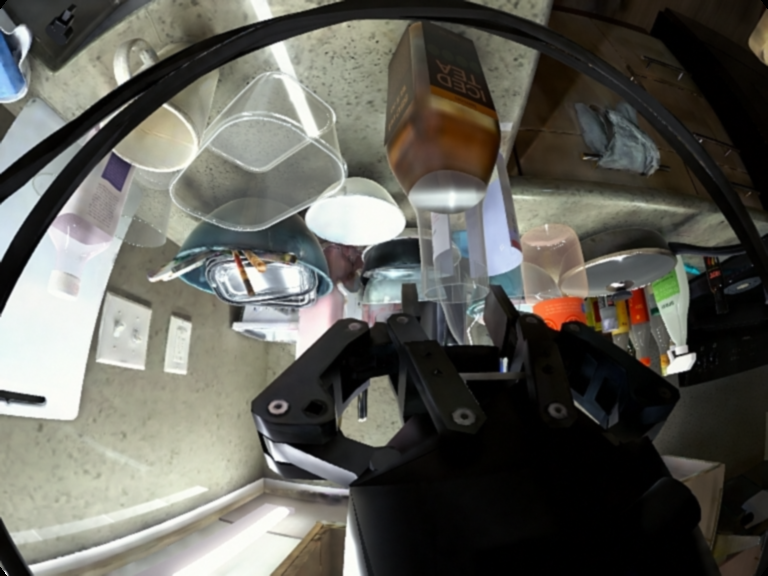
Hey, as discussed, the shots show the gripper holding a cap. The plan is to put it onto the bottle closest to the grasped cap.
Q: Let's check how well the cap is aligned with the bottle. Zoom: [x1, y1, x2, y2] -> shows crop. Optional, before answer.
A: [410, 260, 570, 420]
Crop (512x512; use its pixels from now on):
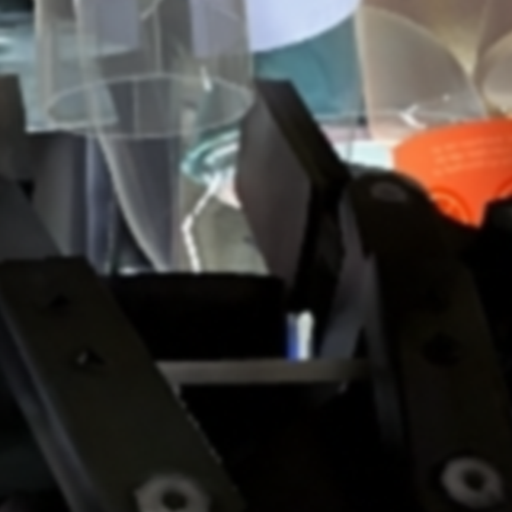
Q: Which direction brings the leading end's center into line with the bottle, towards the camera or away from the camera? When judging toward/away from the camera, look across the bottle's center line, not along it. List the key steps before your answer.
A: Leading end at (149, 286), bottle at (147, 109)
Gap along the axis ≈ 29.2 mm
Pushed straight on, it lands at (141, 96)
Its miss has a component of 13.6 px towards the camera
Scale that way ≈ 1.84 px/mm
Offset = 13.6 / 1.84 = 7.4 mm
Answer: Away
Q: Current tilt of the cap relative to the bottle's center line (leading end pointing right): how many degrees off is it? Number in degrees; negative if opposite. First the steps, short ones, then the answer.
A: Leading end at (149, 286)
10 mm back along its center line: (149, 354)
If it were straight, that would be at (150, 354)
The difference has a component of 1.3 px left
At about 6.84 px/mm, that's 1.3 / 6.84 = 0.2 mm
Its back end leans asin(0.2 / 10) = 1° that way, so its leading end points right
Answer: 1
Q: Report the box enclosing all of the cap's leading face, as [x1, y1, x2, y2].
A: [12, 271, 286, 297]
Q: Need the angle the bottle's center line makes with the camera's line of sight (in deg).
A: 74
